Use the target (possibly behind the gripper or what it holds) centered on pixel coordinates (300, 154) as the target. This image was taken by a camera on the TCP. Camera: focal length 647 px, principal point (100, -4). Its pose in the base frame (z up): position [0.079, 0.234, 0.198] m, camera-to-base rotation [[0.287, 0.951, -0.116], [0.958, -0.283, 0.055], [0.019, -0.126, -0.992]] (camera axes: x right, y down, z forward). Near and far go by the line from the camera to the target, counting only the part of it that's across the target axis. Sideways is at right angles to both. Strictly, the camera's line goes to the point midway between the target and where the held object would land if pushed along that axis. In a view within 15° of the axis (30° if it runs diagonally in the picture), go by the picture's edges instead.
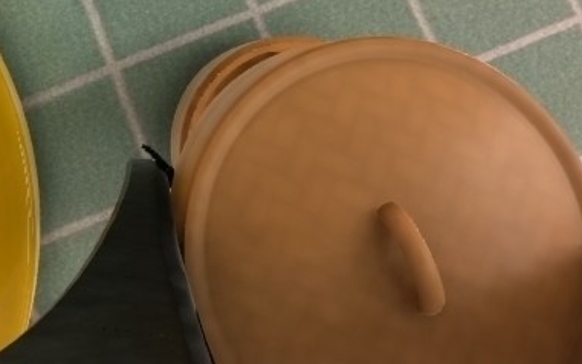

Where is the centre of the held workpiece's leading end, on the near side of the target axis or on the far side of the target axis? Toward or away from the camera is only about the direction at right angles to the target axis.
near side

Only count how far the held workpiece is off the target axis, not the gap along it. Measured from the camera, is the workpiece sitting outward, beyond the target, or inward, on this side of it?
Inward

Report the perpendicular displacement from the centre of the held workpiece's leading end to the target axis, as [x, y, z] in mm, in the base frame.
[-1.8, 11.2, 0.0]

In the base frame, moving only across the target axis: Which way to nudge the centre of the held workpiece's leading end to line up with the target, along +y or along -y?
+y

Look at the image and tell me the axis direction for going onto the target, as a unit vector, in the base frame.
[0.00, 0.00, -1.00]

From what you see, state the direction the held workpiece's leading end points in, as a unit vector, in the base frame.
[0.00, 0.01, -1.00]

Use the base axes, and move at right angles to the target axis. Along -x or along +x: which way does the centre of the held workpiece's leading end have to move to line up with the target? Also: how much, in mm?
-x, 1.8 mm

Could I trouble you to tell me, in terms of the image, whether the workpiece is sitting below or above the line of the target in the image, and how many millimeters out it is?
Below, 8.7 mm

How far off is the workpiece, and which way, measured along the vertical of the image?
8.7 mm toward the bottom

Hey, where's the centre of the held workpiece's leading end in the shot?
(348, 223)

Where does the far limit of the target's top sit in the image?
(406, 201)

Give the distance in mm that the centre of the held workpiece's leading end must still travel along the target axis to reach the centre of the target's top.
56.4 mm

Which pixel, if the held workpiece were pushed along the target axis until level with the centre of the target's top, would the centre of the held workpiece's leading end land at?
(261, 174)
